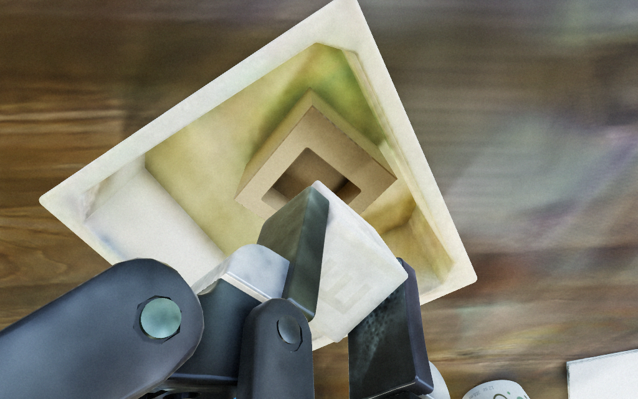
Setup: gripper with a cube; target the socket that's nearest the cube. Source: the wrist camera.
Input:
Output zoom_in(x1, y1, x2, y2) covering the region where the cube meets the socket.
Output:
zoom_in(220, 130, 450, 360)
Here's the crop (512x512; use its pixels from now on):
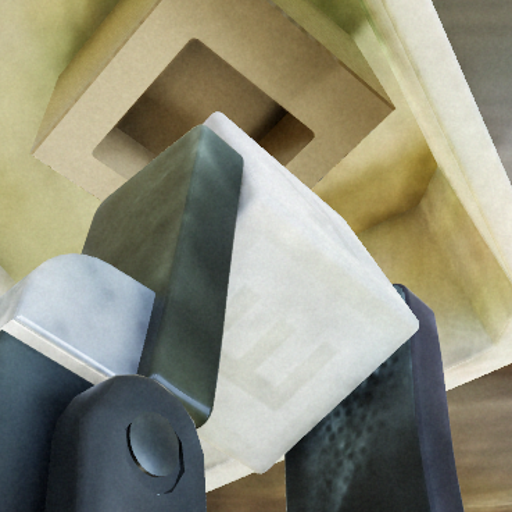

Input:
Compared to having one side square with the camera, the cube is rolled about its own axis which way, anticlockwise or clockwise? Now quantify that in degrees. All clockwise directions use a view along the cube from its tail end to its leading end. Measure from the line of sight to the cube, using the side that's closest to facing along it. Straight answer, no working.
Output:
28° anticlockwise

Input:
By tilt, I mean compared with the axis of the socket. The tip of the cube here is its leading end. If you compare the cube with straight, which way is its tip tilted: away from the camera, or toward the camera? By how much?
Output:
Away from the camera, 6 degrees

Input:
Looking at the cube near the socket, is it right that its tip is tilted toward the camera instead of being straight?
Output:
No

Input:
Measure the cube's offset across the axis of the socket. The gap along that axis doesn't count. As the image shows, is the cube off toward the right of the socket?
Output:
Yes

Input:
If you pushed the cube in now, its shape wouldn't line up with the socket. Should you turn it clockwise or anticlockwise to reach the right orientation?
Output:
Turn it anticlockwise.

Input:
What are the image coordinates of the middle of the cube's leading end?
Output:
[218, 232]

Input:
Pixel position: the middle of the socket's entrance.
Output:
[203, 144]

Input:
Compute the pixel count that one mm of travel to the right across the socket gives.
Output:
5.1

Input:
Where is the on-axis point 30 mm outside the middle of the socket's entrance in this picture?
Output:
[209, 232]

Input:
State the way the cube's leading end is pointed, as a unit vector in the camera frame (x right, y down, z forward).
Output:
[-0.18, -0.37, 0.91]

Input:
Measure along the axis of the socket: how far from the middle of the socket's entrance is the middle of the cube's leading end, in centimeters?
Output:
3.05 cm

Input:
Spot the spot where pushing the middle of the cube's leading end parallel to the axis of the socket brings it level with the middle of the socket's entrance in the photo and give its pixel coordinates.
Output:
[211, 142]

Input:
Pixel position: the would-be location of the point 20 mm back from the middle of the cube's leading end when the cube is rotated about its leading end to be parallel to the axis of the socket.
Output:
[225, 318]
